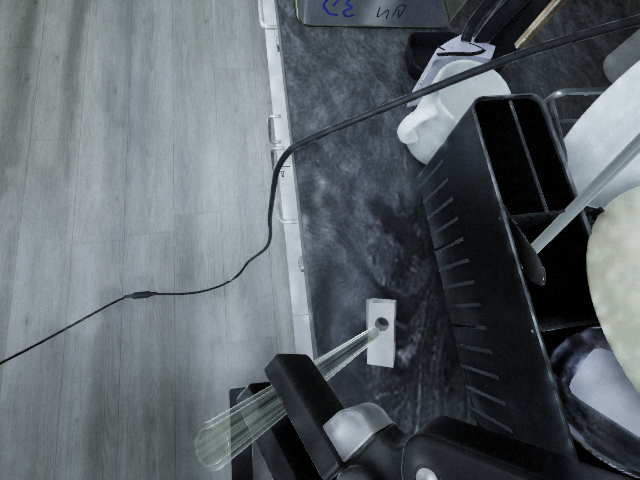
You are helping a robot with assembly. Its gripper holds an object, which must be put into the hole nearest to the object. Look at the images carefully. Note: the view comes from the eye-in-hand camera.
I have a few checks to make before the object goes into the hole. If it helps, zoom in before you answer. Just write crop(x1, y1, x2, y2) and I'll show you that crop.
crop(330, 290, 430, 390)
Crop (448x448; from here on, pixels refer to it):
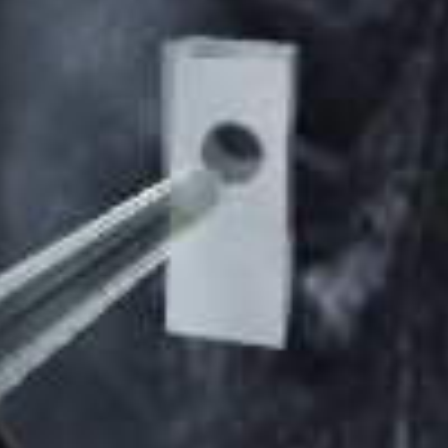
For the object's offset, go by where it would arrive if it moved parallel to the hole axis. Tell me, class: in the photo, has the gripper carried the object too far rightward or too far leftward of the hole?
It has carried it too far leftward.
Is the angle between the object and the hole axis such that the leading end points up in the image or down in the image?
down
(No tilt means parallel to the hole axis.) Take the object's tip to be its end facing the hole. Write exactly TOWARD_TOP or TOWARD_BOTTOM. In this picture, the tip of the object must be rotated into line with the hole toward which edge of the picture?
TOWARD_TOP
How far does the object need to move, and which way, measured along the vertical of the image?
5.6 mm toward the top
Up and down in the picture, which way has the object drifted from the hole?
Down
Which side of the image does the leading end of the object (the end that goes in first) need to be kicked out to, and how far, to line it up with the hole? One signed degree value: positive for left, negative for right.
4°
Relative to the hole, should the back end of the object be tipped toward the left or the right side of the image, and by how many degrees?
Toward the right side, 4 degrees
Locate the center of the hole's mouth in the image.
(231,153)
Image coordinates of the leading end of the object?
(202,190)
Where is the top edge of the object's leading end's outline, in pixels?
(202,163)
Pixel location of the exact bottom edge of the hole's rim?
(232,185)
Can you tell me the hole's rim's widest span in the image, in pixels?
66 px
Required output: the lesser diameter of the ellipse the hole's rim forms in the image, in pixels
61 px
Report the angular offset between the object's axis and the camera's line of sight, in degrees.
13 deg
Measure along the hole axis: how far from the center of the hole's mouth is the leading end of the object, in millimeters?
Hard to tell when looking along the axis: about 5 to 34 mm. A look from the side would help.
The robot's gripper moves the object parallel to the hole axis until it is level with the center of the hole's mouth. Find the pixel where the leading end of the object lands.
(208,180)
